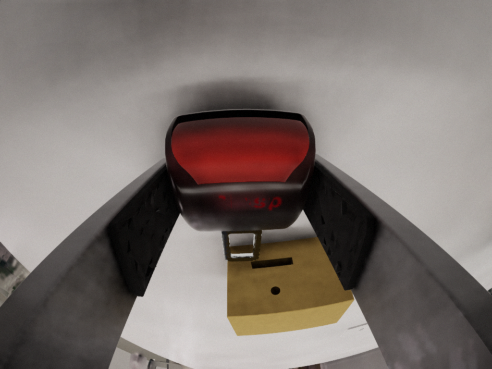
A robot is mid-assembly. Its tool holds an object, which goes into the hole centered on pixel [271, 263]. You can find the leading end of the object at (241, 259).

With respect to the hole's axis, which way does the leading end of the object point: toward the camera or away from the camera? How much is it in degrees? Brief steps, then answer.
If it were straight, the object would be seen about 34° from end-on
It's seen about 30° from end-on
Its rear end leans 34 - 30 = 4° toward the camera, so its leading end points away from the camera
Answer: 4° away
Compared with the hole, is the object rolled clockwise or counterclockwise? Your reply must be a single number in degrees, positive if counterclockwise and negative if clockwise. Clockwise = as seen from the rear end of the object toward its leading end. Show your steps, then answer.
Across its leading end, its midline runs from (226, 260) to (257, 259)
Matched to the hole, that would run from (226, 259) to (257, 259)
So it's rolled about 0°
Answer: 0
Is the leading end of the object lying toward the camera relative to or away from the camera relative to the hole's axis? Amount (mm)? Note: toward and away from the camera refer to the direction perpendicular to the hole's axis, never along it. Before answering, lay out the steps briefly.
Leading end at (241, 259), hole at (271, 263)
Gap along the axis ≈ 10.7 mm
Pushed straight in, it lands at (243, 268)
Its miss has a component of 2.6 px toward the camera
Scale that way ≈ 1.32 px/mm
Offset = 2.6 / 1.32 = 2.0 mm
Answer: 2.0 mm toward
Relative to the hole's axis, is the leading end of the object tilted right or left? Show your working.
Leading end at (241, 259)
50 mm back along its center line: (240, 201)
If it were straight, that would be at (229, 196)
The difference has a component of 10.8 px right
At about 2.3 px/mm, that's 10.8 / 2.3 = 4.7 mm
Its rear end leans asin(4.7 / 50) = 5° that way, so its leading end points left
Answer: left
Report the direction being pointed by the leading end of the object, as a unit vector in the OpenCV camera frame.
[-0.01, 0.75, 0.66]
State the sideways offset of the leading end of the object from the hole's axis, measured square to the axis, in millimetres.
18.2
